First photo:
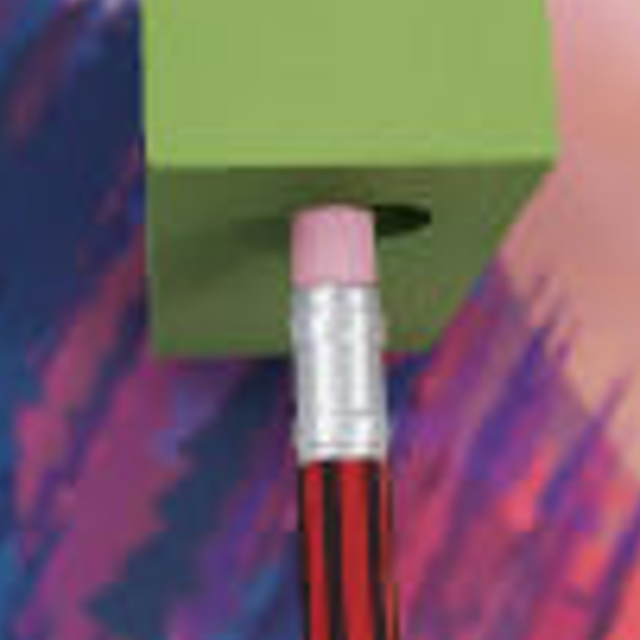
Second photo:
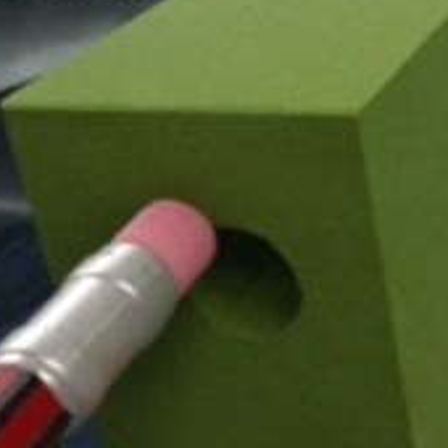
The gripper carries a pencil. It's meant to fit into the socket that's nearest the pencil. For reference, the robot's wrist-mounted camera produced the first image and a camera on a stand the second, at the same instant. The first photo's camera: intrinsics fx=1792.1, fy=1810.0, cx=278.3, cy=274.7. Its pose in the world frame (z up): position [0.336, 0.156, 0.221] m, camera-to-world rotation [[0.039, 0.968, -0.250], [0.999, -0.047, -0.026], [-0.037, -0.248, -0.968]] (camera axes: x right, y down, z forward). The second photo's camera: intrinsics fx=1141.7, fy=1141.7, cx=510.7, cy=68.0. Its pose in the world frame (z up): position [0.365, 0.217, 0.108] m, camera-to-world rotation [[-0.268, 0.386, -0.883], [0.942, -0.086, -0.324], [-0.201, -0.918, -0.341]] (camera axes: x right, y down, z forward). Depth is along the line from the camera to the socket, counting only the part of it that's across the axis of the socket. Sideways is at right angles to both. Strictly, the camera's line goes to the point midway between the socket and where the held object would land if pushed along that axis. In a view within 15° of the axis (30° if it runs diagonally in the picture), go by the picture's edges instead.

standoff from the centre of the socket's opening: 1 mm
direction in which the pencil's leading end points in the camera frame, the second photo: [0.26, -0.43, 0.86]
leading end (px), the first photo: (332, 213)
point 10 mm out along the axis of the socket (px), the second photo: (181, 354)
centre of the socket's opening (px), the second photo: (240, 285)
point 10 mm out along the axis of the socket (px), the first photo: (374, 327)
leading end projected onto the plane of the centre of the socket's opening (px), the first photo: (331, 204)

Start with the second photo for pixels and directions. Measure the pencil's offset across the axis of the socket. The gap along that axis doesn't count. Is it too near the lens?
Yes

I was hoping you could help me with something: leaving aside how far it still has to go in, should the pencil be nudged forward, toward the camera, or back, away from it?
back
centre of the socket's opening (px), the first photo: (369, 221)
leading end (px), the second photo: (181, 231)
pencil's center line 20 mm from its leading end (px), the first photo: (342, 439)
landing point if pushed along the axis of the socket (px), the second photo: (187, 226)

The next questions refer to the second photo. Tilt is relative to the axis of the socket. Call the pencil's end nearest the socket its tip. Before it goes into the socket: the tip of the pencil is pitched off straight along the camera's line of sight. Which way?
Toward the lens

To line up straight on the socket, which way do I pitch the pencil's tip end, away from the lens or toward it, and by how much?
Away from the lens, 2°

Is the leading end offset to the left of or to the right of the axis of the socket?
left

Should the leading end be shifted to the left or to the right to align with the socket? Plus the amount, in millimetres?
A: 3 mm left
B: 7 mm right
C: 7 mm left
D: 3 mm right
B

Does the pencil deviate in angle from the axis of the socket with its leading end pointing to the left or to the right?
left

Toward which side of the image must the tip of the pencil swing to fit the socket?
Right

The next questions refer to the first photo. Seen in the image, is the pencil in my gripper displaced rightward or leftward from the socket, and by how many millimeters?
Leftward, 3 mm

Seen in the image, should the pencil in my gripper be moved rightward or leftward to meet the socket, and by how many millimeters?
Rightward, 3 mm
